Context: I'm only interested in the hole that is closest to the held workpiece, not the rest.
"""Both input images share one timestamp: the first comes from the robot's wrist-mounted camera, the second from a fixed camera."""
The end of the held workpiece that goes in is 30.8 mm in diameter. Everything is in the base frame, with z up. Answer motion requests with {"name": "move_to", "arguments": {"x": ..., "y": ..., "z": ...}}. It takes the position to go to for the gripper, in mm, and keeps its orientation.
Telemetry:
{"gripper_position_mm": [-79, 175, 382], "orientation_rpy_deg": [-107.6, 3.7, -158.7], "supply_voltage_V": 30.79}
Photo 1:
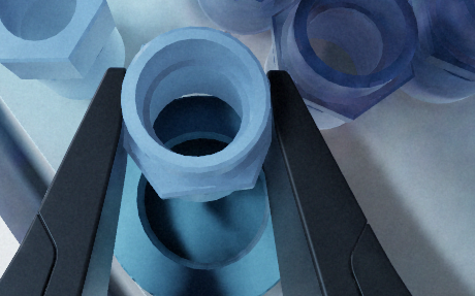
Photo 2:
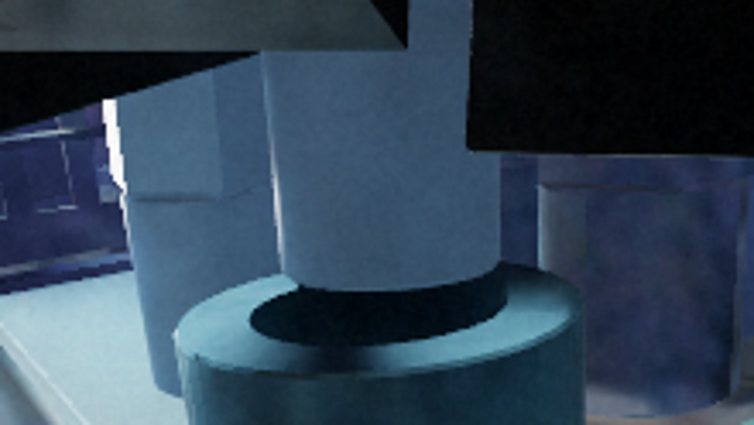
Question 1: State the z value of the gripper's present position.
382
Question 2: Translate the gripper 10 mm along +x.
{"name": "move_to", "arguments": {"x": -69, "y": 175, "z": 382}}
